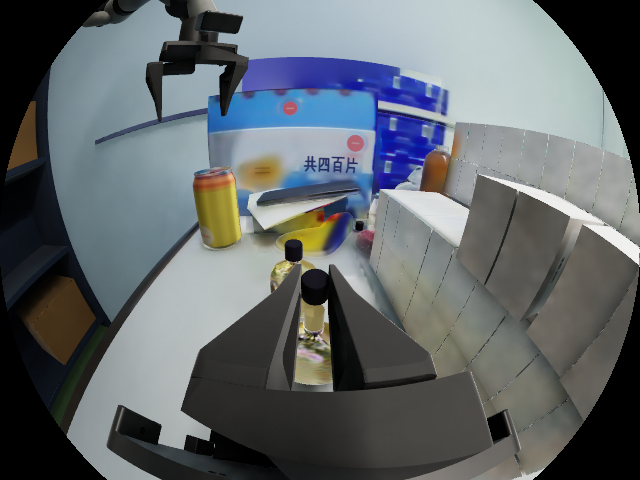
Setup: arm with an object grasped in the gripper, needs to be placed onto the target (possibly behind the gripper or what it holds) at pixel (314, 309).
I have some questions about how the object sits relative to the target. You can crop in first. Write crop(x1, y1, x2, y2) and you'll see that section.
crop(260, 240, 360, 340)
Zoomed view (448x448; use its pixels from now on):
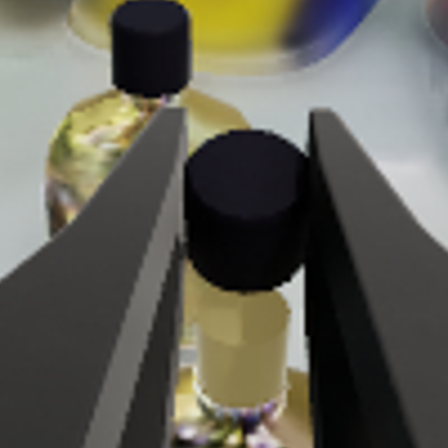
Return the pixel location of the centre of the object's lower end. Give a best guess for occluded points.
(246, 245)
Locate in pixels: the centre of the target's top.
(242, 311)
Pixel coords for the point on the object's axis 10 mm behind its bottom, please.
(248, 193)
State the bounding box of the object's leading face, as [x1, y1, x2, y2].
[184, 197, 309, 296]
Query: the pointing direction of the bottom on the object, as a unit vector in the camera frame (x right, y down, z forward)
[-0.03, 0.77, 0.64]
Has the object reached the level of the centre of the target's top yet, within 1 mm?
No
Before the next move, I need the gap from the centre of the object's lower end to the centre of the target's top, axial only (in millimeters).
5 mm
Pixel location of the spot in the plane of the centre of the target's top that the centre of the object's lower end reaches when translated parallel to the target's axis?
(246, 276)
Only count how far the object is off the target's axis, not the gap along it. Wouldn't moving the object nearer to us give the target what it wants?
Yes
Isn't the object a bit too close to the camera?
No
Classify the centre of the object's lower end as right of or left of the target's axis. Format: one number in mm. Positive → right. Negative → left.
0
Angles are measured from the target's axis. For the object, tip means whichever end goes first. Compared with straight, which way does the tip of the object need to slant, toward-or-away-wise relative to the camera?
Toward the camera
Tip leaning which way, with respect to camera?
Away from the camera.
